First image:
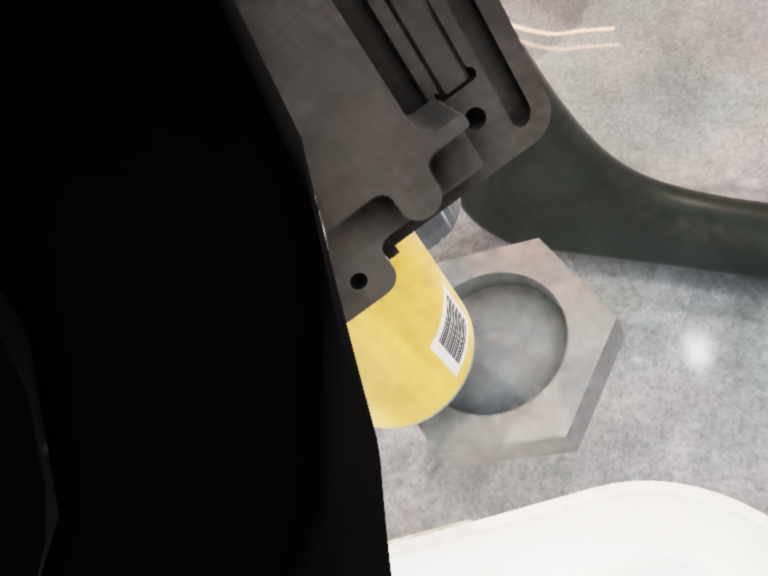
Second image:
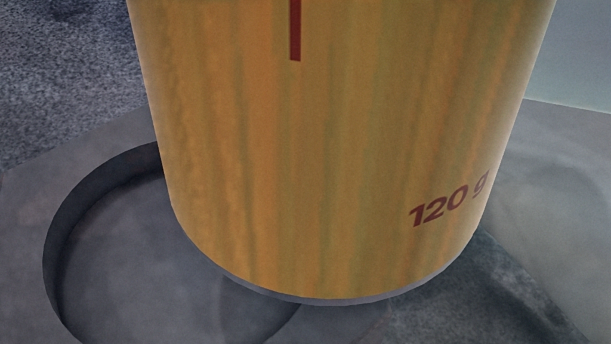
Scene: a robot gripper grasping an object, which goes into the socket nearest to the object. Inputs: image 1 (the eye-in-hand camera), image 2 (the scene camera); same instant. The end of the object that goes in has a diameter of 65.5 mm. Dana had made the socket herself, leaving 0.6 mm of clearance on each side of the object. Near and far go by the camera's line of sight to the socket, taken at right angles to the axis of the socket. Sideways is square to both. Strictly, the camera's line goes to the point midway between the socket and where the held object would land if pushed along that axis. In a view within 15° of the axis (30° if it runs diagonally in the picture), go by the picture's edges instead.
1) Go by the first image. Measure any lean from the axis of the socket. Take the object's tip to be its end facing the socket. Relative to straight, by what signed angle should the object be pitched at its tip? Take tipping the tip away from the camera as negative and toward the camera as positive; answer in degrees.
+6°
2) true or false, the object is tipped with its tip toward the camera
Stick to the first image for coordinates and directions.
false
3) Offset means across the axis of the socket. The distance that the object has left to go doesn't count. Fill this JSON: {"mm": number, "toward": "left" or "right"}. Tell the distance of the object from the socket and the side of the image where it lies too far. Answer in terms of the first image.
{"mm": 31.2, "toward": "left"}
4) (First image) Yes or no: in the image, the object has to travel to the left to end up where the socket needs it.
No
